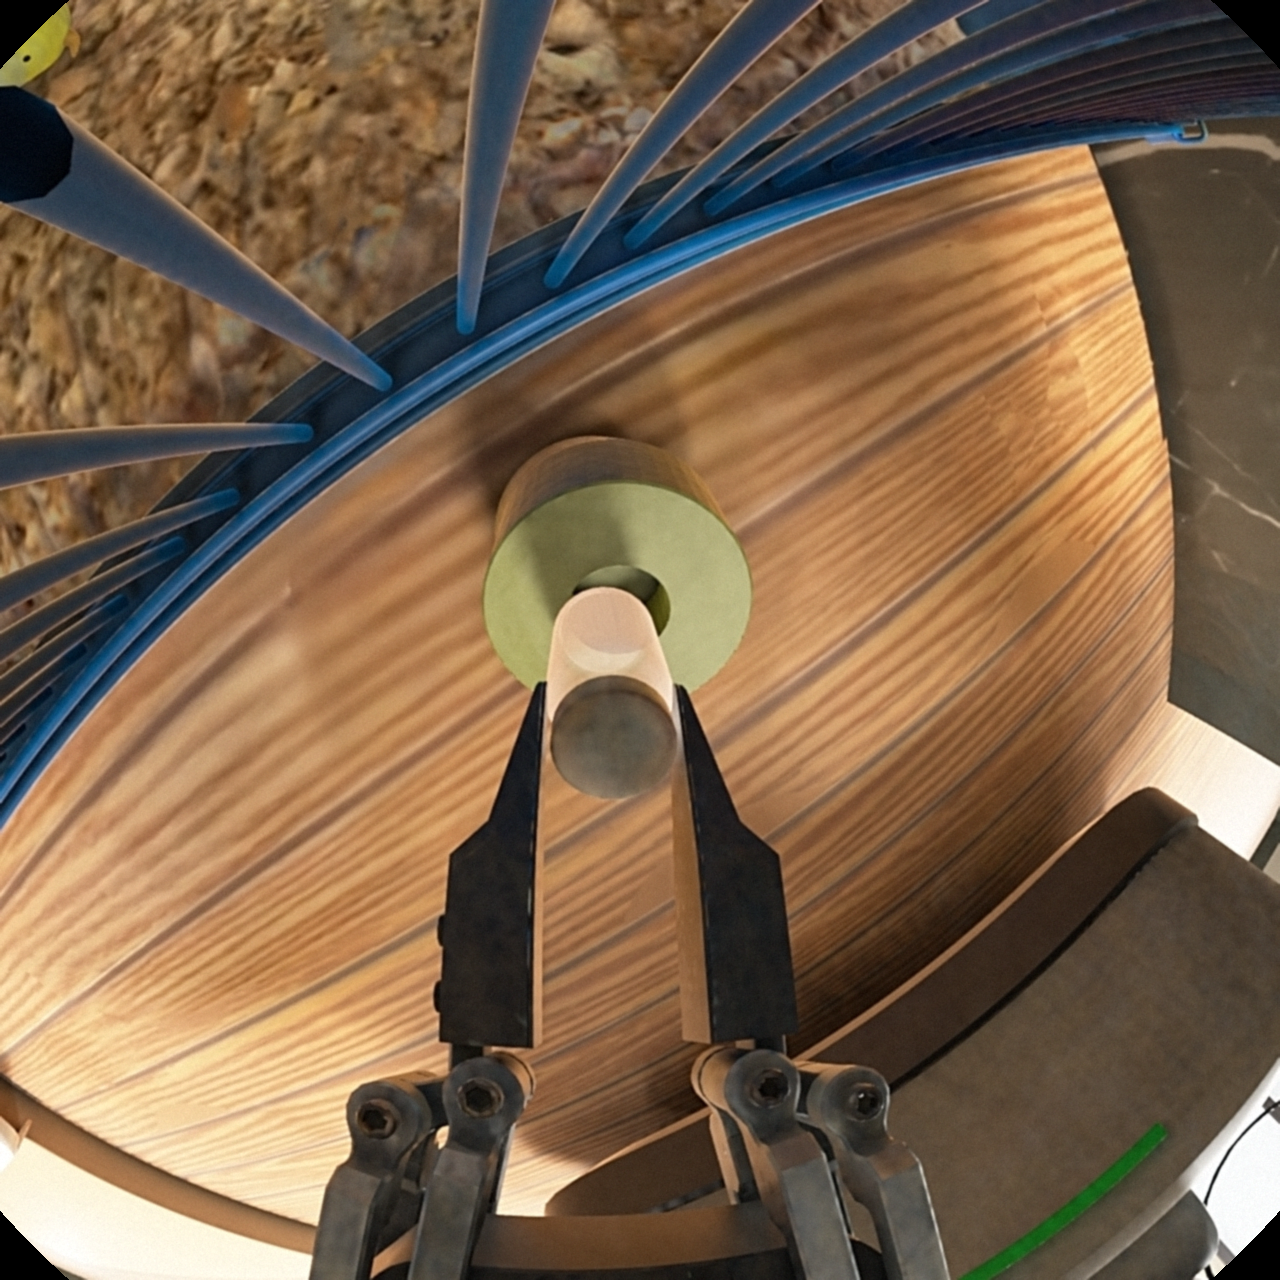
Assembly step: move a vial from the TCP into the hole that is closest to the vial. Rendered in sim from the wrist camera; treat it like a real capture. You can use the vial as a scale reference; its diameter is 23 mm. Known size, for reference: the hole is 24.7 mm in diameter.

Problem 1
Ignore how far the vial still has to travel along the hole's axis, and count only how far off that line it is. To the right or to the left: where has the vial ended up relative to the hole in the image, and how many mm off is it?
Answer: To the left, 4.1 mm

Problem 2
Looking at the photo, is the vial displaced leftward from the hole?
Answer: Yes

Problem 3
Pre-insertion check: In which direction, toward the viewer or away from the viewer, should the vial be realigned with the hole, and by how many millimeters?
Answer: Toward the viewer, 1.9 mm

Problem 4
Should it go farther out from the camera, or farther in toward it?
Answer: Farther in toward the camera, 1.9 mm.

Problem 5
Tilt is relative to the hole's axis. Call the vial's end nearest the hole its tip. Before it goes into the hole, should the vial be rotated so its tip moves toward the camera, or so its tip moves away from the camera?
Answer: It should be rotated so its tip moves toward the camera.

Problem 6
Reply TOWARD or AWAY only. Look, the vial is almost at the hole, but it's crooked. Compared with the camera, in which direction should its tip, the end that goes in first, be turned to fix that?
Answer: TOWARD

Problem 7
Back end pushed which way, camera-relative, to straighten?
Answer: Away from the camera.
